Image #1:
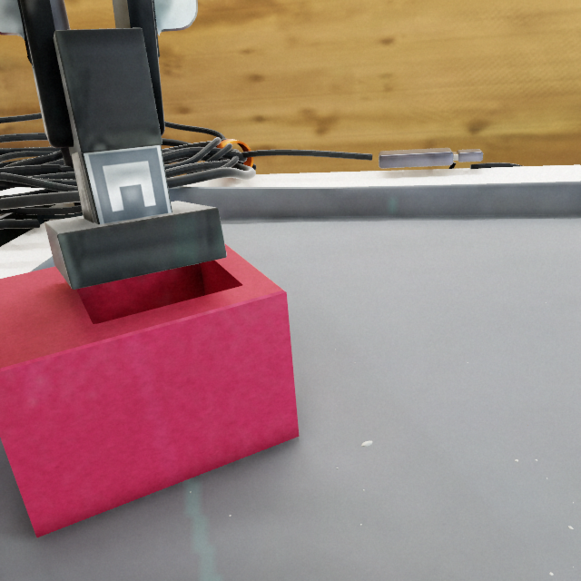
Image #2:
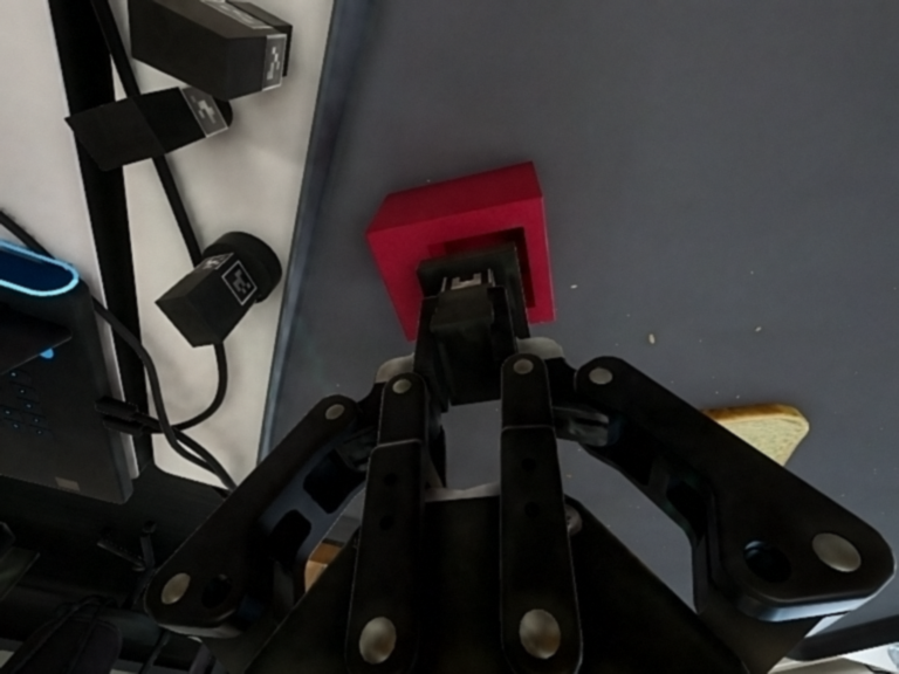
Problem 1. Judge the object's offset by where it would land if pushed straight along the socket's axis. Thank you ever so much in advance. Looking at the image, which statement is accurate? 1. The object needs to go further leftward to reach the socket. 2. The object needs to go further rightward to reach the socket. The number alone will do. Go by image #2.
2
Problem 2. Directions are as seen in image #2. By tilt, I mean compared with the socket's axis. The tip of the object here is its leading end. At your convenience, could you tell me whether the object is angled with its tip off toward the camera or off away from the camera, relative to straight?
Away
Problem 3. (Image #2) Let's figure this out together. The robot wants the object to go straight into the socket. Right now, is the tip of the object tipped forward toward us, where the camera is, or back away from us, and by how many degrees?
Back away from us, 10 degrees.
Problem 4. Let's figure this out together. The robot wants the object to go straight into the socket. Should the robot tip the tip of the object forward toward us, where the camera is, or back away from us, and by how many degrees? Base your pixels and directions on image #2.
Forward toward us, 10 degrees.
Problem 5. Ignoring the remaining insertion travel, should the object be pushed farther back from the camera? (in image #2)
No.
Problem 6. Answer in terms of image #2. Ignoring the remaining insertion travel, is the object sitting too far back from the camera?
Yes.
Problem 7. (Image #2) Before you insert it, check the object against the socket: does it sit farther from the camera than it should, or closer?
Farther
